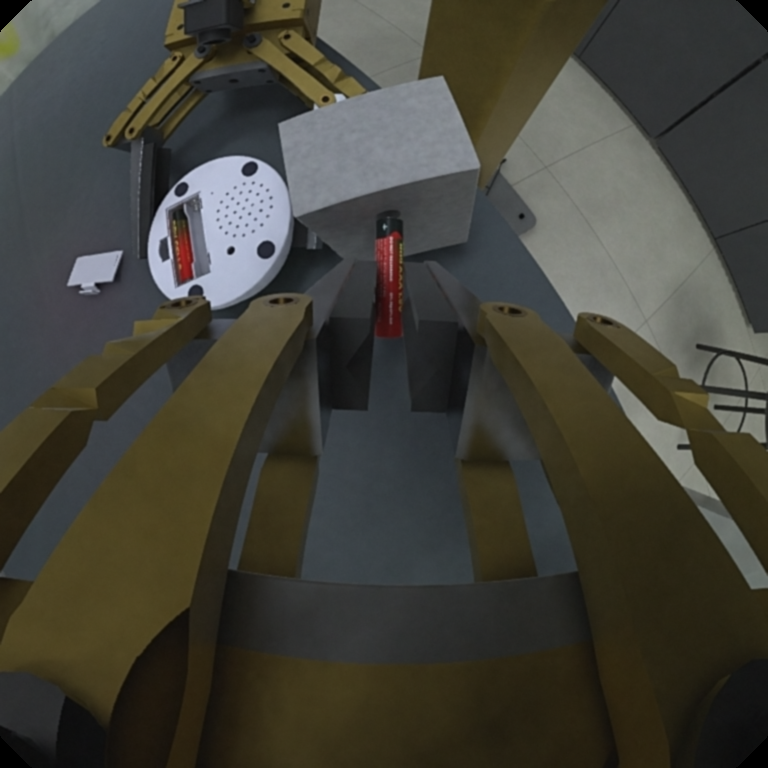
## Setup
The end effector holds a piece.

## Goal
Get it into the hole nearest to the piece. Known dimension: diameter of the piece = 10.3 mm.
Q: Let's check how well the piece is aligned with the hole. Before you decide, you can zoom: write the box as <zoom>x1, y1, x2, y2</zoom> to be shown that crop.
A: <zoom>290, 160, 470, 340</zoom>
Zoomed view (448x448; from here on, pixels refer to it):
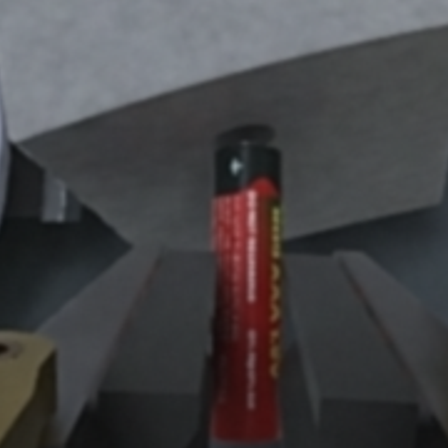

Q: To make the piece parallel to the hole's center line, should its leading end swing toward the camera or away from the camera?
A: Away

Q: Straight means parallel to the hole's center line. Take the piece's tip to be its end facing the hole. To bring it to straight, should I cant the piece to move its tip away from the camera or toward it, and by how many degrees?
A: Tip away from the camera, 9°

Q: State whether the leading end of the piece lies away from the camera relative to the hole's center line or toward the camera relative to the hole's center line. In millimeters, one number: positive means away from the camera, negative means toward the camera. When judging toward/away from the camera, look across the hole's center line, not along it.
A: -8.1

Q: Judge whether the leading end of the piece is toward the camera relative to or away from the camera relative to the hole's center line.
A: Toward
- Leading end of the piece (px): (247, 144)
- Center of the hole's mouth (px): (241, 140)
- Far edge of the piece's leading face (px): (250, 151)
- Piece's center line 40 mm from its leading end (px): (245, 411)
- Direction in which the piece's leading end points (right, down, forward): [0.01, -0.97, -0.23]
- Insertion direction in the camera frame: [-0.22, -0.97, -0.05]
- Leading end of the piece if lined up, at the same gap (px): (248, 164)
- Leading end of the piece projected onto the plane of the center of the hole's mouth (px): (241, 119)
